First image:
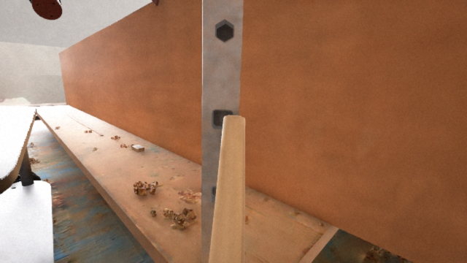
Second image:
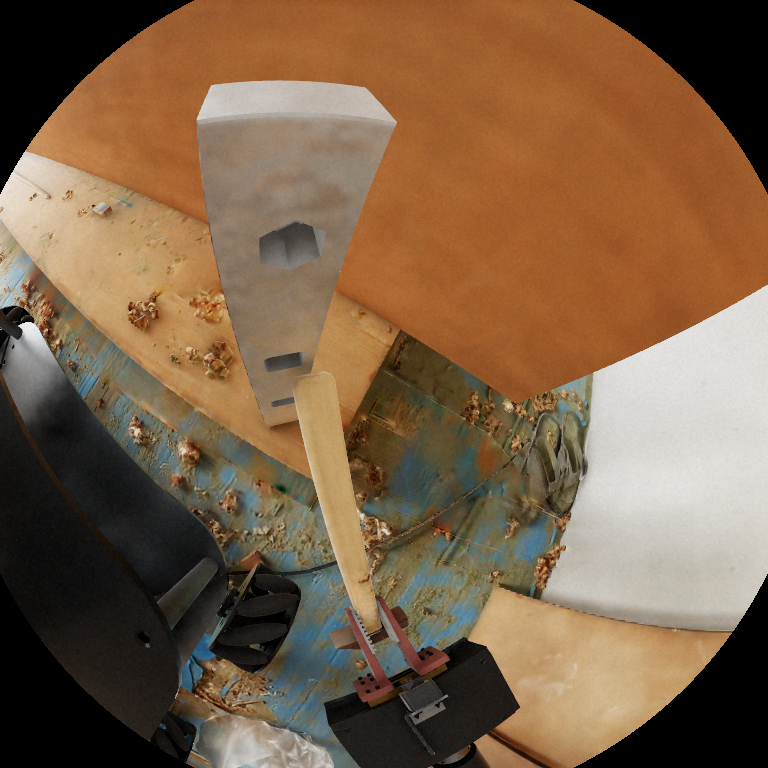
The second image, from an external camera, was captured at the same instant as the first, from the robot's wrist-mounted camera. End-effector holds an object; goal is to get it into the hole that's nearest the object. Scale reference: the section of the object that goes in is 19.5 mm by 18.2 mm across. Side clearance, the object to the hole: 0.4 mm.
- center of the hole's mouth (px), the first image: (222, 119)
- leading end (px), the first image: (234, 122)
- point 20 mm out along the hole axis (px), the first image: (220, 123)
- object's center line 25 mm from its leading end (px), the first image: (233, 140)
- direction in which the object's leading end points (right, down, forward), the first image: [0.03, -0.65, 0.76]
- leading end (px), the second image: (311, 375)
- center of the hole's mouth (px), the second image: (284, 362)
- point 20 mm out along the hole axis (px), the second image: (293, 401)
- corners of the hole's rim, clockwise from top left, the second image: (263, 358), (306, 350), (303, 365), (265, 373)
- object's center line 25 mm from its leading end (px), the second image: (320, 423)
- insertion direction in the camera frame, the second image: [-0.30, -0.93, 0.21]
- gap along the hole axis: 9 mm
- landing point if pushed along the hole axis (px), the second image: (307, 358)
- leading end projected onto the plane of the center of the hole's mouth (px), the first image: (234, 120)
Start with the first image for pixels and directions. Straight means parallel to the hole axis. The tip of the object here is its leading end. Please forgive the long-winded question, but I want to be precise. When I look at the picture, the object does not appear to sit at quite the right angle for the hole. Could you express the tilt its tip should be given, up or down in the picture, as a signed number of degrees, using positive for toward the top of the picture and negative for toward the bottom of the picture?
-27.8°
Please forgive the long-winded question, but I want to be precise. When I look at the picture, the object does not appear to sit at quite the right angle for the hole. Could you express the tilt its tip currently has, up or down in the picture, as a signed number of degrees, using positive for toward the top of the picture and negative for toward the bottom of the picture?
+27.8°
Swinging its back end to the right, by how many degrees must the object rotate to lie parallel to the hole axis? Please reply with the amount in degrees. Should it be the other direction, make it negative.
1.1
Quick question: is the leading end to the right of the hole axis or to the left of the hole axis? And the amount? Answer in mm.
11 mm right
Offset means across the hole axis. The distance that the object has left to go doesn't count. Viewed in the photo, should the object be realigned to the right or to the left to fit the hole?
Left
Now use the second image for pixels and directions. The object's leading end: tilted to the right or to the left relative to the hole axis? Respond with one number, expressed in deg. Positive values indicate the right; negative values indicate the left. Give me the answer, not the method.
3.5
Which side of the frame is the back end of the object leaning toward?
Left
